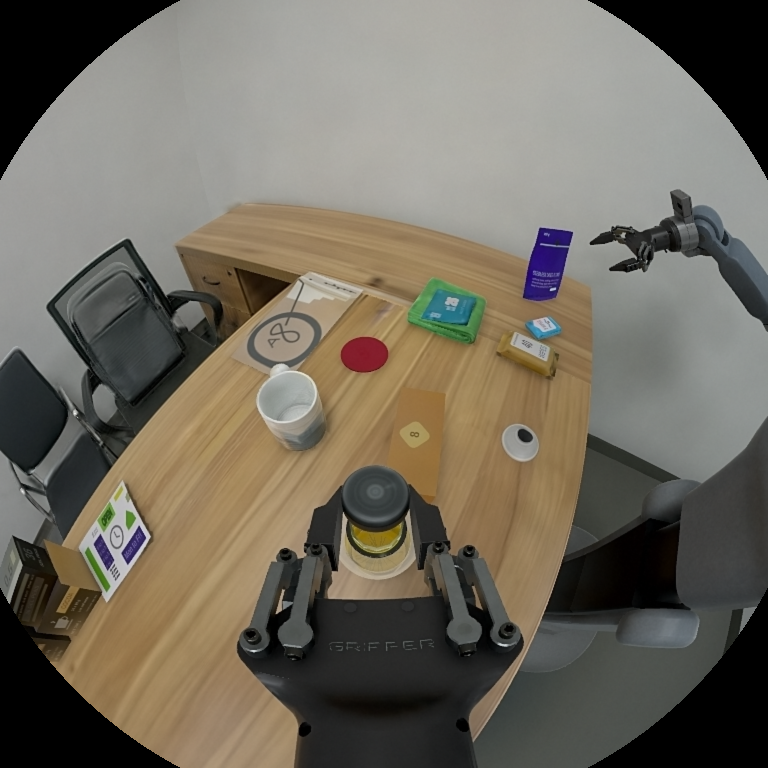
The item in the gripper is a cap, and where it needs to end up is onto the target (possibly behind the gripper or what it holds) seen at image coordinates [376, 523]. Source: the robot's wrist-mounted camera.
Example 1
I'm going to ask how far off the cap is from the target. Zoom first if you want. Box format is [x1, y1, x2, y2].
[300, 440, 430, 570]
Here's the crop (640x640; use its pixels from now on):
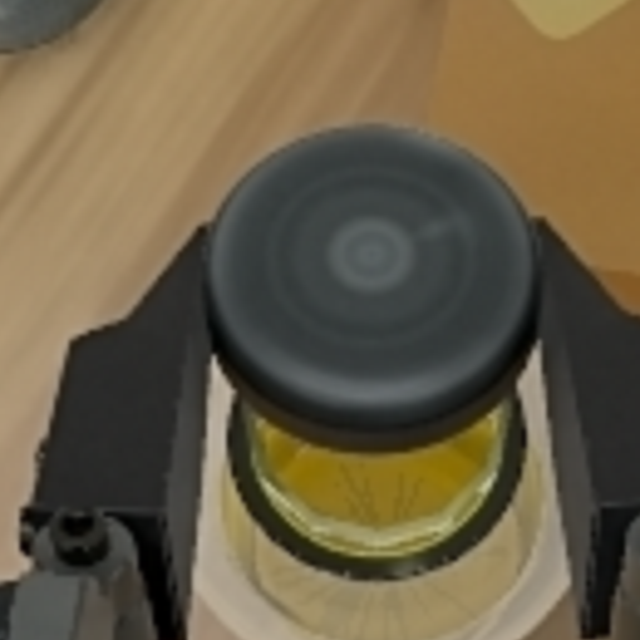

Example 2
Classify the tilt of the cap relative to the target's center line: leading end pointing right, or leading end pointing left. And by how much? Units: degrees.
0°

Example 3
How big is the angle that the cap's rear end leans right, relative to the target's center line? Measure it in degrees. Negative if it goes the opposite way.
0

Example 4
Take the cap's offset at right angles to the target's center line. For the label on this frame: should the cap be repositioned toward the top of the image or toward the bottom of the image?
Bottom

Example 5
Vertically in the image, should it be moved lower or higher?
Lower

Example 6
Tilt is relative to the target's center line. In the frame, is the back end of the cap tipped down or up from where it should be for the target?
up
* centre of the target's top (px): (377, 411)
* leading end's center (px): (372, 304)
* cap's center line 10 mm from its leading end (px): (371, 267)
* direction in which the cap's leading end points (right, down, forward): [-0.01, 0.75, 0.66]
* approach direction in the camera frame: [-0.01, 0.60, 0.80]

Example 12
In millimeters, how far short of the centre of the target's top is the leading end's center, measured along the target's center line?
Hard to tell when looking along the axis: roughly 15 to 37 mm. A side view would help.
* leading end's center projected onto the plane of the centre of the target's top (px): (374, 338)
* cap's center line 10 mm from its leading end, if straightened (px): (371, 283)
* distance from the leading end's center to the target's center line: 10.2 mm
